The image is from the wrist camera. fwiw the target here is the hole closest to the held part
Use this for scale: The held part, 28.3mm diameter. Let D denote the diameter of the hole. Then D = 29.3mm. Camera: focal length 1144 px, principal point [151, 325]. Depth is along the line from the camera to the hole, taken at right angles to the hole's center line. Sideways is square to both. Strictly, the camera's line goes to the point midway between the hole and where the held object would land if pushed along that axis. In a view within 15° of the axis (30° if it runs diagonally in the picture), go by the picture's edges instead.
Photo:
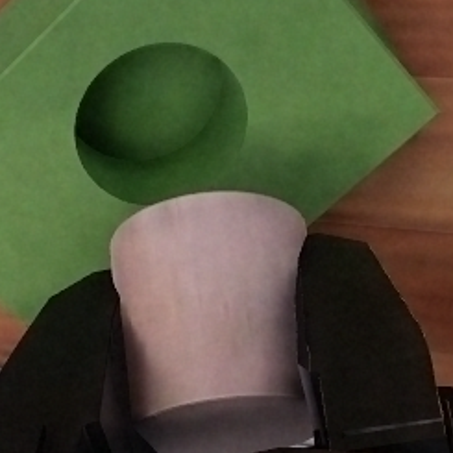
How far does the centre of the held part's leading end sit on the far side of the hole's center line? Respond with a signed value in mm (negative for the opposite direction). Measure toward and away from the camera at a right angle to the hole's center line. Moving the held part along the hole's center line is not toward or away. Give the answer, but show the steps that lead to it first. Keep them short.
Leading end at [207, 237], hole at [162, 127]
Gap along the axis ≈ 32.1 mm
Pushed straight in, it lands at [162, 141]
Its miss has a component of 13.0 px away from the camera
Scale that way ≈ 5.36 px/mm
Offset = 13.0 / 5.36 = 2.4 mm
Answer: 2.4
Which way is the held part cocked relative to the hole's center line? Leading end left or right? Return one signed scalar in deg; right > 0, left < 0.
17
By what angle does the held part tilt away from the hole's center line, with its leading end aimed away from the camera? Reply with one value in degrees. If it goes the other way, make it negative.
-29
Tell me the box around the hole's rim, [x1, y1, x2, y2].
[74, 42, 247, 205]
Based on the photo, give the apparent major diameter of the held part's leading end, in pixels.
196 px
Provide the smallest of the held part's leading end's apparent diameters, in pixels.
88 px
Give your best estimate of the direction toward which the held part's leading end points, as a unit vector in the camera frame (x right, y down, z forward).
[-0.08, -0.92, 0.38]
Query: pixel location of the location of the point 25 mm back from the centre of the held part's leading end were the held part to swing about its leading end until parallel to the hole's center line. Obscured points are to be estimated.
[253, 335]
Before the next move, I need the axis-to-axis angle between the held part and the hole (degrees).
33 deg
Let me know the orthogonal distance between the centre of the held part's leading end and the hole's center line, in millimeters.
2.6 mm
